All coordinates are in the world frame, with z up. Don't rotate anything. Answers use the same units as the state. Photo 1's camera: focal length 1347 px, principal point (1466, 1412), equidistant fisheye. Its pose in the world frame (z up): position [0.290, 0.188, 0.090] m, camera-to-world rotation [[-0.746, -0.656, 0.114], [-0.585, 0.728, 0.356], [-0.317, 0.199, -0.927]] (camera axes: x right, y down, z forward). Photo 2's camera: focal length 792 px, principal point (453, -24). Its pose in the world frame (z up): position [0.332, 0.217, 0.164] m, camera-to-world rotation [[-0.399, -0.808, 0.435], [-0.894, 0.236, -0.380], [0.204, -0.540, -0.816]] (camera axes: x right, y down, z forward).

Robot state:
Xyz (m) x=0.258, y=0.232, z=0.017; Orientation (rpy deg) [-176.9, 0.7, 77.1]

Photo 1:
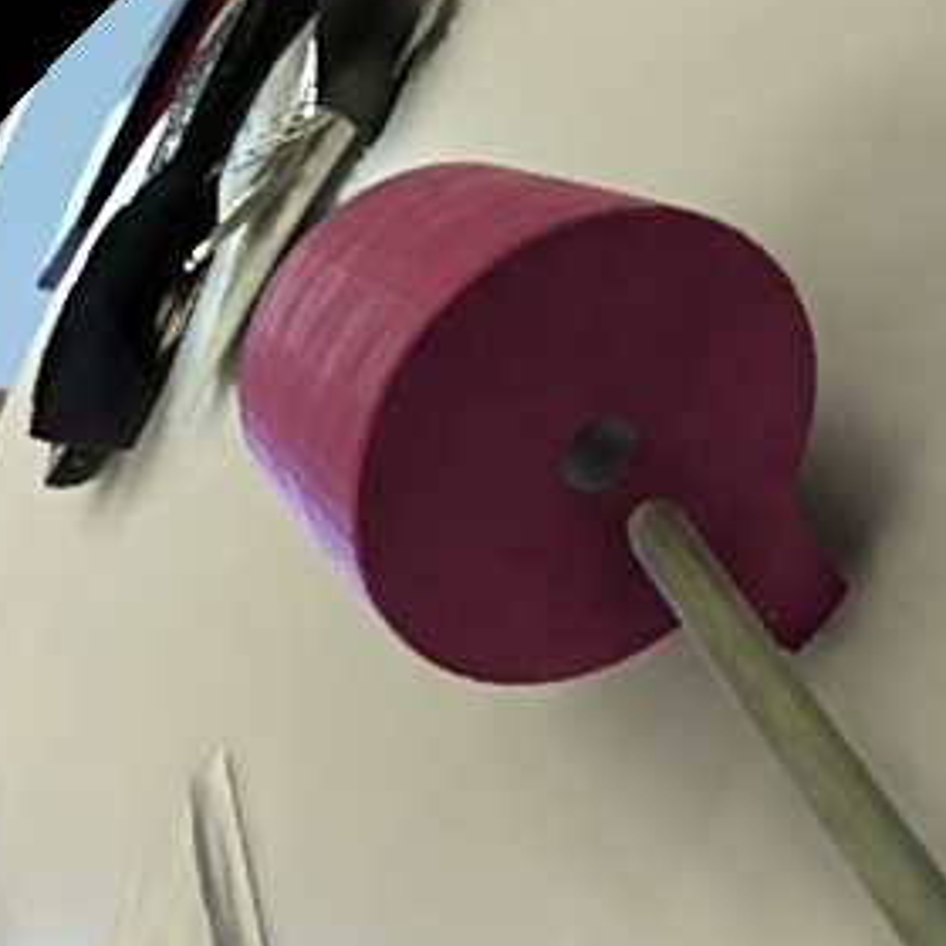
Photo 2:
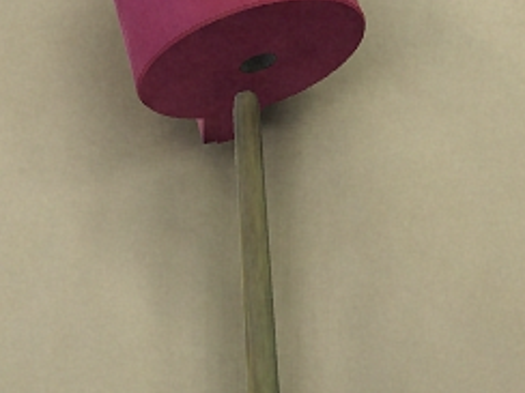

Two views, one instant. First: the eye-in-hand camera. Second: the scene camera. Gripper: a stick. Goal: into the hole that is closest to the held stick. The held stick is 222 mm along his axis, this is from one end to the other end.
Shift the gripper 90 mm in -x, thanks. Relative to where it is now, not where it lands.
x=-0.090, y=0.000, z=0.000
